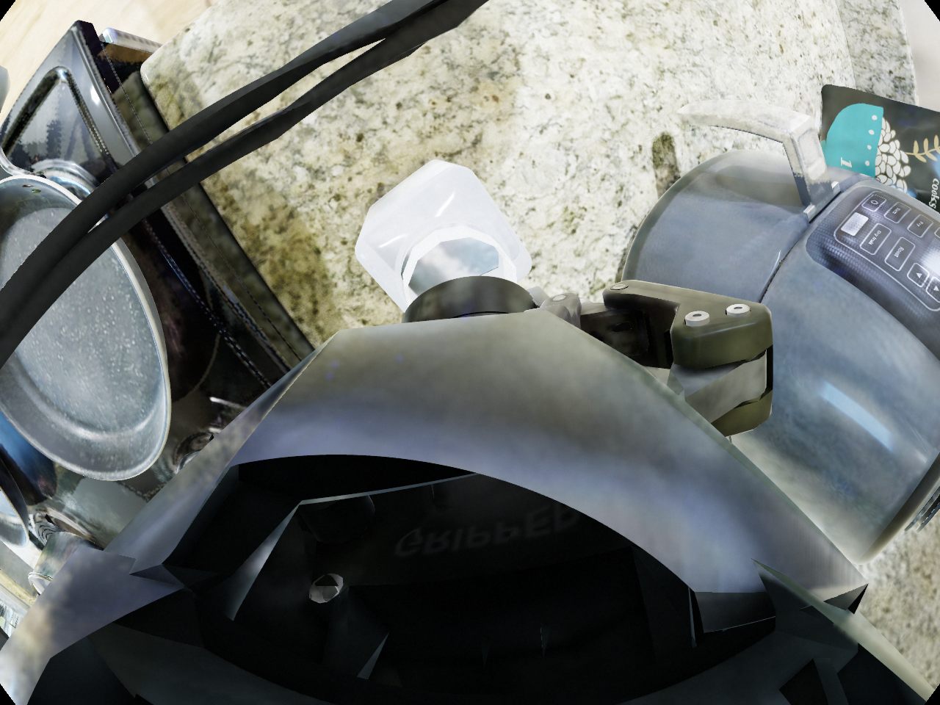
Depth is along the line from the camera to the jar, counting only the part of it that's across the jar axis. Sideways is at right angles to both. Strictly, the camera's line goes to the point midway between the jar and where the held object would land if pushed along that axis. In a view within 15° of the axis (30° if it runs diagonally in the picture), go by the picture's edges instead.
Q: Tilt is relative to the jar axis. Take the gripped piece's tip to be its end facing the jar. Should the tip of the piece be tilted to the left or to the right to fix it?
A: The tip should be tilted to the left.
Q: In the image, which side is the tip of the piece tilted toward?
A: Right
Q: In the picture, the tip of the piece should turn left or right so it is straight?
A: left
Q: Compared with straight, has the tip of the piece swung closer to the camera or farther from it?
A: closer
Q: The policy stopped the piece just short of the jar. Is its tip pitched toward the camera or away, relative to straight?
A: Its tip is pitched toward the camera.
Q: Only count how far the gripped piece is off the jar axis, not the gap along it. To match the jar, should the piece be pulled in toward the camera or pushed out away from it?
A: Pulled in
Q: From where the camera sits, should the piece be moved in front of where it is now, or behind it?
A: in front
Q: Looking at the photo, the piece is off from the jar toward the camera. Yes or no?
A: No
